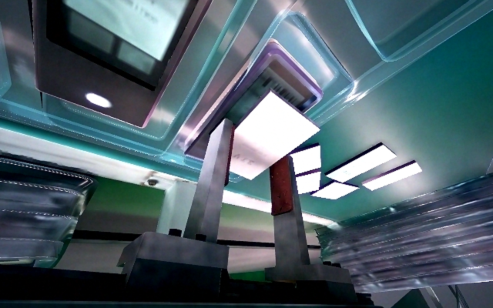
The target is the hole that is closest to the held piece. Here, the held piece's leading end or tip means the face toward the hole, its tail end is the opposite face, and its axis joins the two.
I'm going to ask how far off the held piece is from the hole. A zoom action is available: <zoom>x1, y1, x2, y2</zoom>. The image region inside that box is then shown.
<zoom>180, 30, 360, 210</zoom>
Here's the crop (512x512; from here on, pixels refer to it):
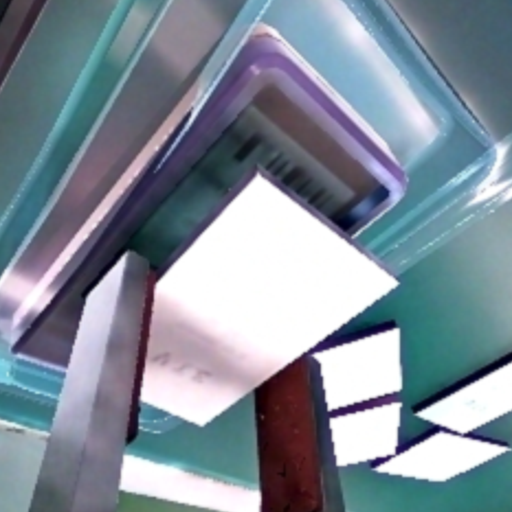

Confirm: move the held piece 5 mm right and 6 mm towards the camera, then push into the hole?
Not yet. Swing the held piece's tail end 4° right and 6° away from the camera, pivoting on its leading end. Then make that move, and push it straight in.
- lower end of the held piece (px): x=221, y=318
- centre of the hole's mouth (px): x=226, y=247
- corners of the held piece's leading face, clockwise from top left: x=255, y=161, x=393, y=270, x=201, y=413, x=75, y=359
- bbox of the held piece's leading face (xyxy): [75, 161, 393, 413]
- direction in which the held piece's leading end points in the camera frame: [-0.03, -0.74, 0.67]
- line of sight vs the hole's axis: 43°
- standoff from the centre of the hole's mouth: 17 mm
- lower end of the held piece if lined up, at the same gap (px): x=239, y=297
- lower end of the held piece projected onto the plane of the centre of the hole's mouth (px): x=210, y=268
